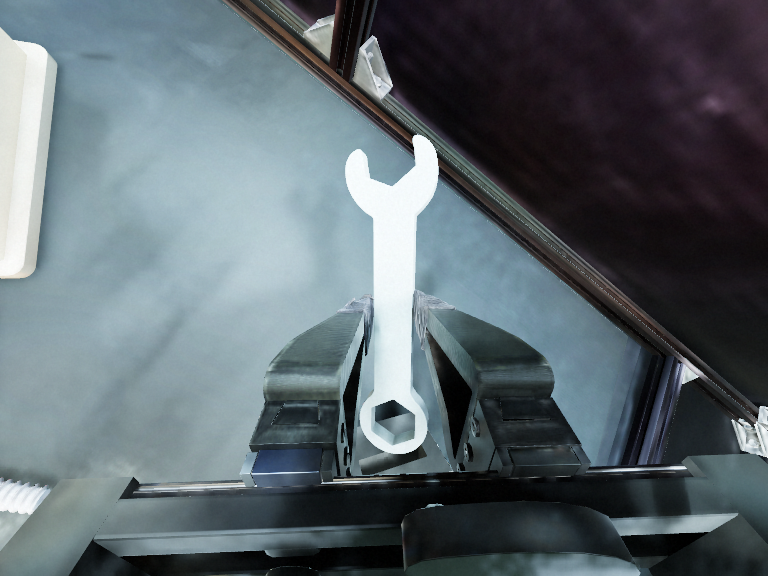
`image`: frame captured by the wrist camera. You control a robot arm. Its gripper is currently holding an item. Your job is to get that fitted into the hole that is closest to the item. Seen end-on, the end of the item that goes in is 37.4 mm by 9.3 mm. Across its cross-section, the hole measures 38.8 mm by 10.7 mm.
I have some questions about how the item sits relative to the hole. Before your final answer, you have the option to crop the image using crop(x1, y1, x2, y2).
crop(240, 260, 550, 570)
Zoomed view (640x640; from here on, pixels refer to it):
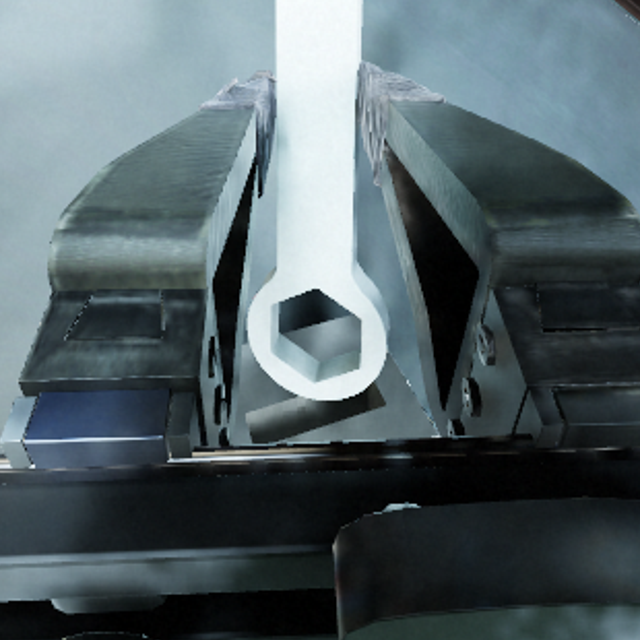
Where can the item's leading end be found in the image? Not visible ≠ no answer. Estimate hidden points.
(317, 388)
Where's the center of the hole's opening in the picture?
(316, 409)
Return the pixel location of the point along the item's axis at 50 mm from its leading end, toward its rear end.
(318, 217)
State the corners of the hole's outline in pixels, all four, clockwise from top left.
(244, 413), (370, 374), (387, 405), (254, 449)
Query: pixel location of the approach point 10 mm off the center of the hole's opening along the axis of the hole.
(316, 383)
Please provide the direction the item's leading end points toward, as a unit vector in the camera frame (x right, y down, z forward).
[0.00, 0.99, 0.17]
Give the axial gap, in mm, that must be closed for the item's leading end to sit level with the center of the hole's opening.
8.4 mm
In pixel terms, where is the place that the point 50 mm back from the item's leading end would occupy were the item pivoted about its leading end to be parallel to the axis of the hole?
(320, 237)
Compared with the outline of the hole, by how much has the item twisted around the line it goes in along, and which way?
Clockwise, 33°.
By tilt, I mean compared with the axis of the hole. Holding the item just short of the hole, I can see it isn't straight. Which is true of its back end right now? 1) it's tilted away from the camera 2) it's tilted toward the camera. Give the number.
1
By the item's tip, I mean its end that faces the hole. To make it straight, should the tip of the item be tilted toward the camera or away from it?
The tip should be tilted 11° away from the camera.
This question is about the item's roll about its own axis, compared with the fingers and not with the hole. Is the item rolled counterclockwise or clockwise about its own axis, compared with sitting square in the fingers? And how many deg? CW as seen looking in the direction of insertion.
clockwise, 15°
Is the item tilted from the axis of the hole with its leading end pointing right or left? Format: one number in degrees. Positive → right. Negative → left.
+1
